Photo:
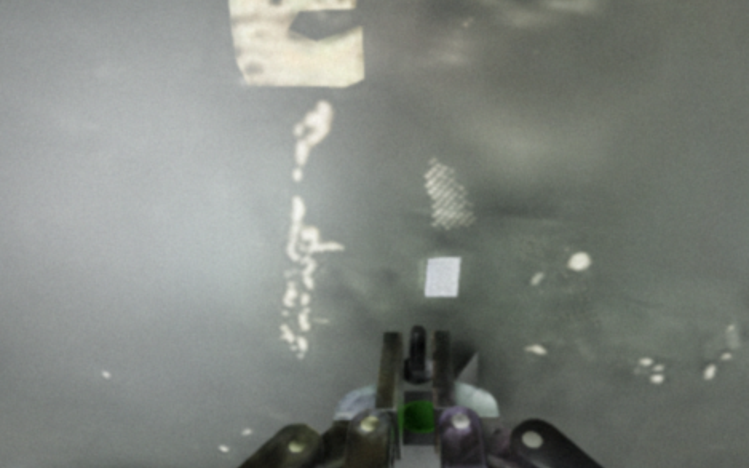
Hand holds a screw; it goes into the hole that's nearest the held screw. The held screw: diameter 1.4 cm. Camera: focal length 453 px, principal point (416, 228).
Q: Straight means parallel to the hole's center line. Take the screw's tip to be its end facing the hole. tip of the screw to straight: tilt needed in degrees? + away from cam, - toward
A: -4°

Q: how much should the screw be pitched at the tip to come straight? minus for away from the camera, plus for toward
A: +4°

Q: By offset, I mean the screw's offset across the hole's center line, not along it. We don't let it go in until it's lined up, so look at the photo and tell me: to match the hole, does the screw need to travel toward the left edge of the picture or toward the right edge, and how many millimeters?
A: Toward the right edge, 1.6 mm

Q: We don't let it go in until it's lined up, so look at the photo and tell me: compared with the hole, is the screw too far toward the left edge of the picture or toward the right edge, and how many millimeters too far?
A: Toward the left edge, 1.6 mm

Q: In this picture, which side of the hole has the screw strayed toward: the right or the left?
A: It has strayed toward the left.

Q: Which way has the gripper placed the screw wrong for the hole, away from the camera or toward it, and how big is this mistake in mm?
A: Away from the camera, 2.2 mm.
